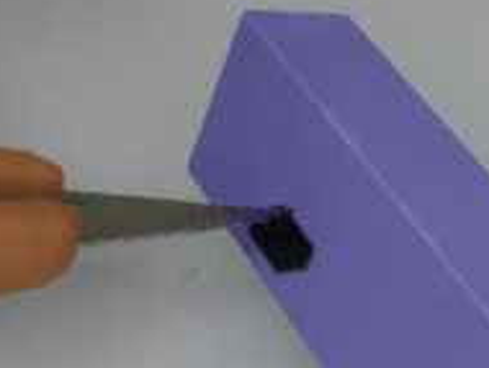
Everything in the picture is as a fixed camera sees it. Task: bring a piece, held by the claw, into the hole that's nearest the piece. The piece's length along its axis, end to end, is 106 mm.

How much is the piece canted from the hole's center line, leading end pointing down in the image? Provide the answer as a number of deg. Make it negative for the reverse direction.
3.8
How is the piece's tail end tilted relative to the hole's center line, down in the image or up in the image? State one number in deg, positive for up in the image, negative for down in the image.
3.8
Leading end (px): (292, 215)
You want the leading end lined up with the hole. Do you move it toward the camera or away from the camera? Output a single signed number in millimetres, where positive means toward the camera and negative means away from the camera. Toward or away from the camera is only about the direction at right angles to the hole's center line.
-5.6
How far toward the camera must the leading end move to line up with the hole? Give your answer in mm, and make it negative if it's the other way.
-5.6
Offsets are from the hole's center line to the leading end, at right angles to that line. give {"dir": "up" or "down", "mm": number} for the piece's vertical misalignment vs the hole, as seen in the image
{"dir": "up", "mm": 2.8}
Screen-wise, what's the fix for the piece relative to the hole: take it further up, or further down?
Take it further down on the screen.
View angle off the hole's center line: 56.4 degrees
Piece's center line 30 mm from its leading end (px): (32, 219)
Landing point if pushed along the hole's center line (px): (304, 213)
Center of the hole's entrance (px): (280, 239)
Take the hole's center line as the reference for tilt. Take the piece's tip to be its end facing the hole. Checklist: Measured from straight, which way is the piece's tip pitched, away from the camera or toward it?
The tip is pitched 4.5° toward the camera.
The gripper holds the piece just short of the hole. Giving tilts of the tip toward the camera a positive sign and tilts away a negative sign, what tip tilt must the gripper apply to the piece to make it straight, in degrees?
-4.5°
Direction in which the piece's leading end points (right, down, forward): [0.78, -0.01, 0.62]
